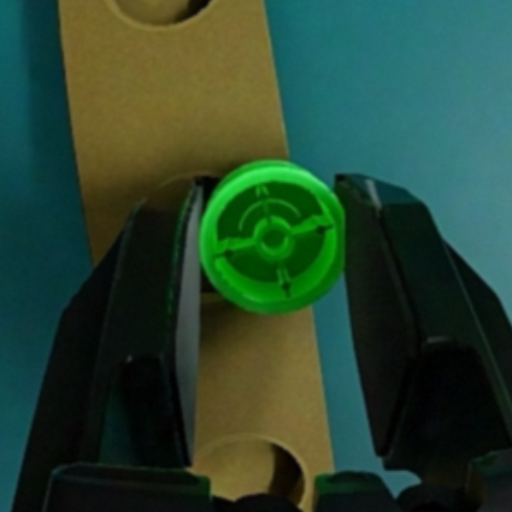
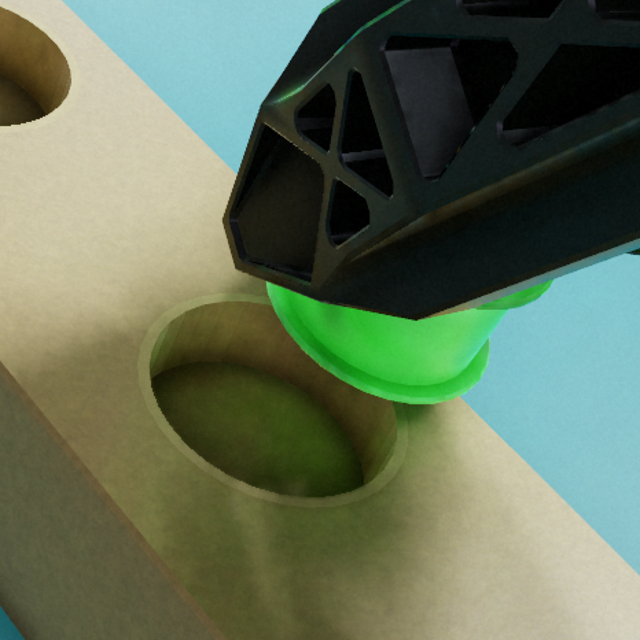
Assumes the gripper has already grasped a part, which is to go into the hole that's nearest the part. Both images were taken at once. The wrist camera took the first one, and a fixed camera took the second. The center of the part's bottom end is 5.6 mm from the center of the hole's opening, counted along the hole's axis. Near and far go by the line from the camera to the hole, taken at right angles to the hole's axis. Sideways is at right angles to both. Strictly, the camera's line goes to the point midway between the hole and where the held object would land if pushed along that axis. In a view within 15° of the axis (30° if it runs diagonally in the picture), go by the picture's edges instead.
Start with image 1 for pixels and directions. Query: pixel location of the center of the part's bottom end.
[270, 225]

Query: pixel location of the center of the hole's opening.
[202, 240]

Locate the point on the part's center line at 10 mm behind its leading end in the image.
[273, 236]

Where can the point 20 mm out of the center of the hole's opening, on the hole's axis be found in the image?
[192, 255]

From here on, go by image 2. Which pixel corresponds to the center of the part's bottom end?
[377, 308]

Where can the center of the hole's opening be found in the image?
[275, 393]

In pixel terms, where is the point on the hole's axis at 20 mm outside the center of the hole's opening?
[343, 253]

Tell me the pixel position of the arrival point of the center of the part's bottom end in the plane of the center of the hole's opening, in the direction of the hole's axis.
[358, 344]

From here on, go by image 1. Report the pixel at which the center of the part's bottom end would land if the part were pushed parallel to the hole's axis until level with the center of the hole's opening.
[269, 222]

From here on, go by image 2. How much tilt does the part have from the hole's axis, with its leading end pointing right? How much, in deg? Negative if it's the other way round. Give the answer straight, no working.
-4.4

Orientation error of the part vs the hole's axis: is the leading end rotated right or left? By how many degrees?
4.4° left

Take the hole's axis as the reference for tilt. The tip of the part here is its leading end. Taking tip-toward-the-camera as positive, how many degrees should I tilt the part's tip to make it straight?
2.0 degrees

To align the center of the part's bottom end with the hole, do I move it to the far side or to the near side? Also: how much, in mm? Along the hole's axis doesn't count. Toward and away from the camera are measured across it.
13.5 mm to the near side

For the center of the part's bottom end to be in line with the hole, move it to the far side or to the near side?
near side

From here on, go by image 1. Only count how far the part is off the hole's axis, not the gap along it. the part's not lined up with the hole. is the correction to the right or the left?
to the left
